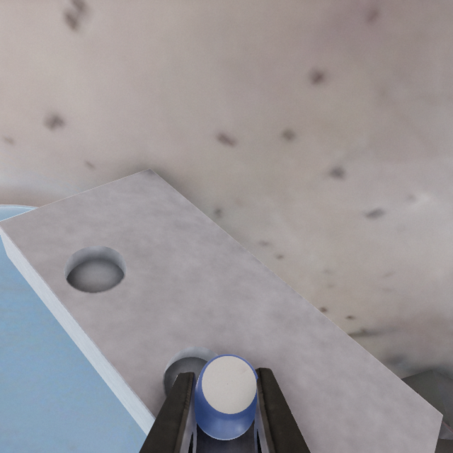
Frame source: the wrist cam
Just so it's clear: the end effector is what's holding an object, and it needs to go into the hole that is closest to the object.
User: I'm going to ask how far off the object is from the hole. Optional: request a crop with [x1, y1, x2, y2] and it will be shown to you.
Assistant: [100, 243, 310, 453]
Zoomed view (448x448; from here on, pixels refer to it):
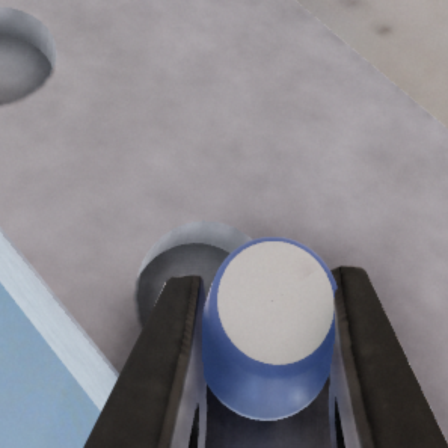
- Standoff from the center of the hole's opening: 9.2 mm
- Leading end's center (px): [265, 340]
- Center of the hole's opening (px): [208, 292]
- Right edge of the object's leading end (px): [333, 342]

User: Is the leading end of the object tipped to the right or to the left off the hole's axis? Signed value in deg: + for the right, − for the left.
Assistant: 10

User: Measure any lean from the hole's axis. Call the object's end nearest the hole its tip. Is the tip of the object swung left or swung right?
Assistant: It's swung right.
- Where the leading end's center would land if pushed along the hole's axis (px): [249, 358]
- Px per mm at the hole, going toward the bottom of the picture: 6.5

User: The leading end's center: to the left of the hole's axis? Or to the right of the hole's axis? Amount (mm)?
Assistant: Right, 7.0 mm
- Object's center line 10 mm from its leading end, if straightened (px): [284, 316]
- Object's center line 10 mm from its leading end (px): [272, 314]

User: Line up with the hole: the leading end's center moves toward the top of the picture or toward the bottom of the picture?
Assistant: Up

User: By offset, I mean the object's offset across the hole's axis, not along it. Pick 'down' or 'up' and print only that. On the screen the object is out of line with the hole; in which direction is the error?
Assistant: down
